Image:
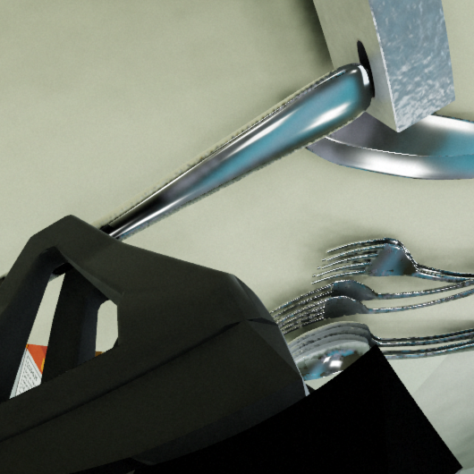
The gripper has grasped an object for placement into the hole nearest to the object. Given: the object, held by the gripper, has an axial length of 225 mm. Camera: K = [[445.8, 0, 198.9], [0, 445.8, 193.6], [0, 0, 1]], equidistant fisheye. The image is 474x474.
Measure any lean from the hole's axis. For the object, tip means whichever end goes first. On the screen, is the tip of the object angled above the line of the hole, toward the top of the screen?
Yes

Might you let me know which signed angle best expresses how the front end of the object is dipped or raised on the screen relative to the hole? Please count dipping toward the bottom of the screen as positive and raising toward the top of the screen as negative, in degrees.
-1.8°

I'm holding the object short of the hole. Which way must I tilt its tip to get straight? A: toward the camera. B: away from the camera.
A

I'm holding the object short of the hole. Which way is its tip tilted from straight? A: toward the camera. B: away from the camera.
B

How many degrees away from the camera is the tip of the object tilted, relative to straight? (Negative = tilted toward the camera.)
5.3°

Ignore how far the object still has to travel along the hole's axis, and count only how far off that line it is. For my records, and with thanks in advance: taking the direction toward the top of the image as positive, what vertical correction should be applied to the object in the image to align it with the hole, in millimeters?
+3.7 mm

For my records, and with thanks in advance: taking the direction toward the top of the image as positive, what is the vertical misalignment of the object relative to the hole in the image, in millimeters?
-3.7 mm

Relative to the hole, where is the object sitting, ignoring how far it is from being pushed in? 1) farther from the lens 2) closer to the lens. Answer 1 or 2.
1

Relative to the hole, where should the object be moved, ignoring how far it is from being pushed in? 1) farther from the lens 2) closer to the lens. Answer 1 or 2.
2

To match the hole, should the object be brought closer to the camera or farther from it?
Closer
